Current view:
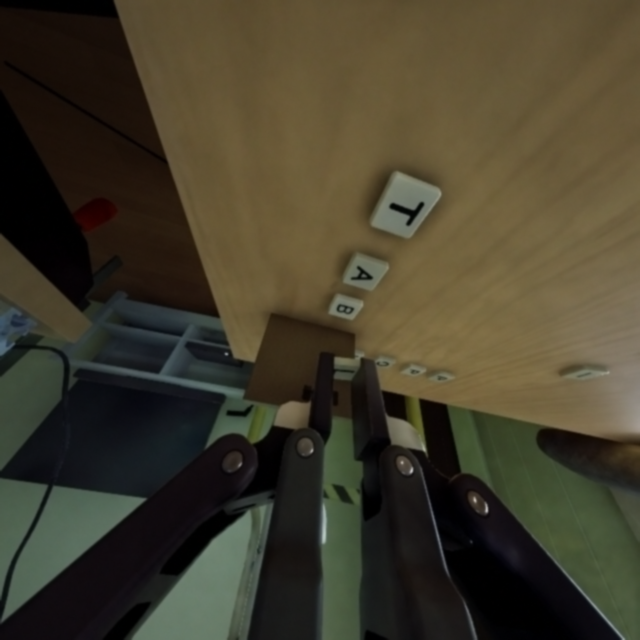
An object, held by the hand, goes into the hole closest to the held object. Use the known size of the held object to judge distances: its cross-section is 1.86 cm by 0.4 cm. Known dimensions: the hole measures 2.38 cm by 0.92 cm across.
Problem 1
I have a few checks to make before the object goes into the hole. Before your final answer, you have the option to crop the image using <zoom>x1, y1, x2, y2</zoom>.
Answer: <zoom>290, 340, 390, 440</zoom>
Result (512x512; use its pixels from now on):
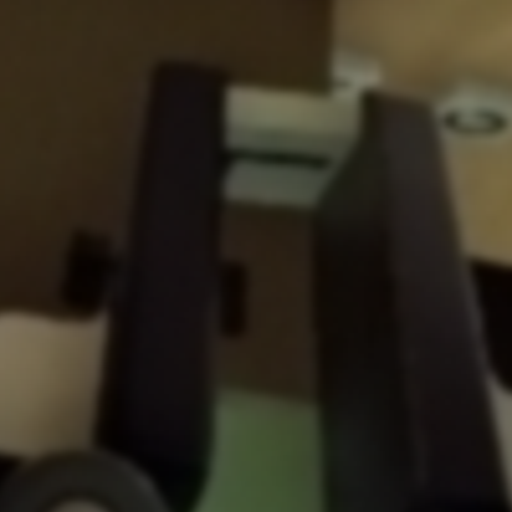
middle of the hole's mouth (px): (157, 284)

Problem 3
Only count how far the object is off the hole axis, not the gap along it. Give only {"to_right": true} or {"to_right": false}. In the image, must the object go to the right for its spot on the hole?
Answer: {"to_right": false}
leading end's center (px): (247, 185)

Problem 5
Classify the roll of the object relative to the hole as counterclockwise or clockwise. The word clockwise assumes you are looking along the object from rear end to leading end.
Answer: counterclockwise
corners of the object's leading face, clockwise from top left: (164, 159), (330, 175), (332, 210), (162, 195)
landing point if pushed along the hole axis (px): (180, 240)
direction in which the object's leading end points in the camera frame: [-0.13, 0.61, 0.78]

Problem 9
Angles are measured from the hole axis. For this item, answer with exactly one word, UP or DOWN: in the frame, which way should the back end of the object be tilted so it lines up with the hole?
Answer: DOWN

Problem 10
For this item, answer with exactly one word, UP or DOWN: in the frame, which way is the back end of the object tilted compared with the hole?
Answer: UP
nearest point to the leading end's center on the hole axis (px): (222, 236)
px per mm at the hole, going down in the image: 8.3

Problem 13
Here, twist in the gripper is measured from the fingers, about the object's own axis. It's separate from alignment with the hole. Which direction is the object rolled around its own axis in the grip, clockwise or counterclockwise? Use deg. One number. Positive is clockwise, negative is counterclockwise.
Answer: -5
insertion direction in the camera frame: [-0.26, 0.51, 0.82]
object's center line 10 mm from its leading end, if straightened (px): (281, 158)

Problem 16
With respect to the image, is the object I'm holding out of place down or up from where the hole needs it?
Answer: up

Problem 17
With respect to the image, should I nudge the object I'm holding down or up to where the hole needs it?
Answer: down

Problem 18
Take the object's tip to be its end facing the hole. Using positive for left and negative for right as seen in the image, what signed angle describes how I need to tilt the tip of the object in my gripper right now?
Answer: 7°

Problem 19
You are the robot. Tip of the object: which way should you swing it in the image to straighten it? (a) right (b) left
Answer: b
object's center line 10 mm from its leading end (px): (268, 147)
